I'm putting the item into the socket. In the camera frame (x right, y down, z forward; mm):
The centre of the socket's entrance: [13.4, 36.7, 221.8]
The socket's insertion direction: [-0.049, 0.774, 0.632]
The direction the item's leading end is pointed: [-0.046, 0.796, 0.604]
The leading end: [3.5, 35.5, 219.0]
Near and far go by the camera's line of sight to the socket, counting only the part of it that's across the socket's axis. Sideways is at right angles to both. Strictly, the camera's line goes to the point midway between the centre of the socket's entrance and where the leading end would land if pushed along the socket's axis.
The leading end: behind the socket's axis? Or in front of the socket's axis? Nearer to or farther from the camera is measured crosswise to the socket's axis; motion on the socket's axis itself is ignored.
in front
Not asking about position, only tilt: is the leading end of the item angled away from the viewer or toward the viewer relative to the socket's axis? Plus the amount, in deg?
toward, 2 degrees
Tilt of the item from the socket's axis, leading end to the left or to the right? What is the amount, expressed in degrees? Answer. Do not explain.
0 degrees
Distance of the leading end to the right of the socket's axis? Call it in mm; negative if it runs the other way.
-9.7
